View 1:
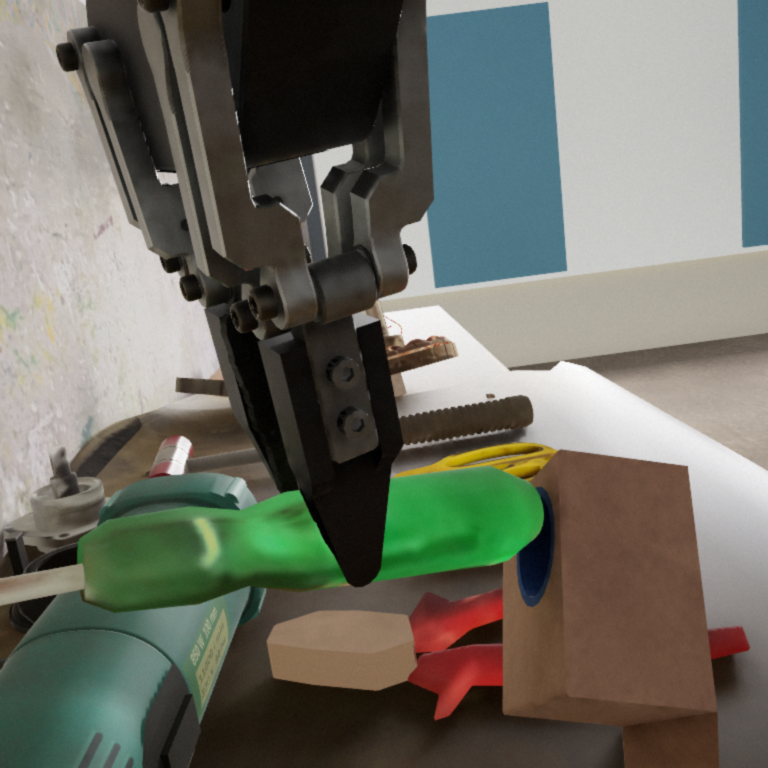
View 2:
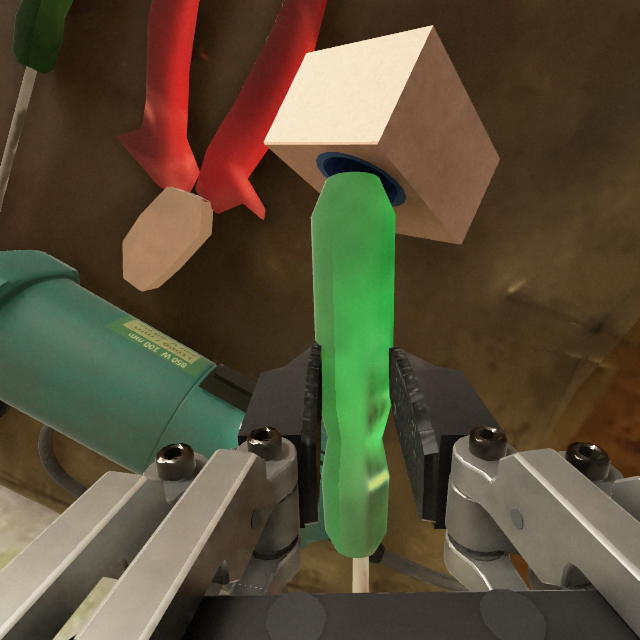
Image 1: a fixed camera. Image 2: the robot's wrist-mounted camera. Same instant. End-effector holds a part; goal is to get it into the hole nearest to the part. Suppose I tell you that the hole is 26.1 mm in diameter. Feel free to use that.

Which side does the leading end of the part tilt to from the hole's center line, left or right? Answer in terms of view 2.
Left
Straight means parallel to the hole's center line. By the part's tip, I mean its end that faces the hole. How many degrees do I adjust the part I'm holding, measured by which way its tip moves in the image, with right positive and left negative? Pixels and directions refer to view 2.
25°
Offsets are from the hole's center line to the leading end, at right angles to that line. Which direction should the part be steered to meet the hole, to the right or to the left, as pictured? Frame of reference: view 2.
It should be steered to the right.
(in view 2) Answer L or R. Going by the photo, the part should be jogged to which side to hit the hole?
R
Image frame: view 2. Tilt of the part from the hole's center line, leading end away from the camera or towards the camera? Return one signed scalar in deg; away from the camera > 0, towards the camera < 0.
-1
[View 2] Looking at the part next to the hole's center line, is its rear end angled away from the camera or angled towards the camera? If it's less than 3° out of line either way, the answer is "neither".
neither
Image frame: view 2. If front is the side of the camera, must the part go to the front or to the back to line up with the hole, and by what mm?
To the back, 9.0 mm.
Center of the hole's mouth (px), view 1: (534, 545)
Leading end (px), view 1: (523, 509)
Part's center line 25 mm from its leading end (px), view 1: (443, 521)
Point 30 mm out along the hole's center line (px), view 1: (422, 532)
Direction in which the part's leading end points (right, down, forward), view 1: [0.87, -0.04, 0.48]
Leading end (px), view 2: (352, 180)
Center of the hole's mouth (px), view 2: (360, 181)
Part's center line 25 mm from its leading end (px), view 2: (353, 264)
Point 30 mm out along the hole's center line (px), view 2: (320, 265)
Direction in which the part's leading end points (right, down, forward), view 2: [-0.01, -1.00, 0.00]
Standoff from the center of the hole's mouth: 4.3 mm
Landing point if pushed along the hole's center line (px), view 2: (358, 167)
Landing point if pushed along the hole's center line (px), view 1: (539, 511)
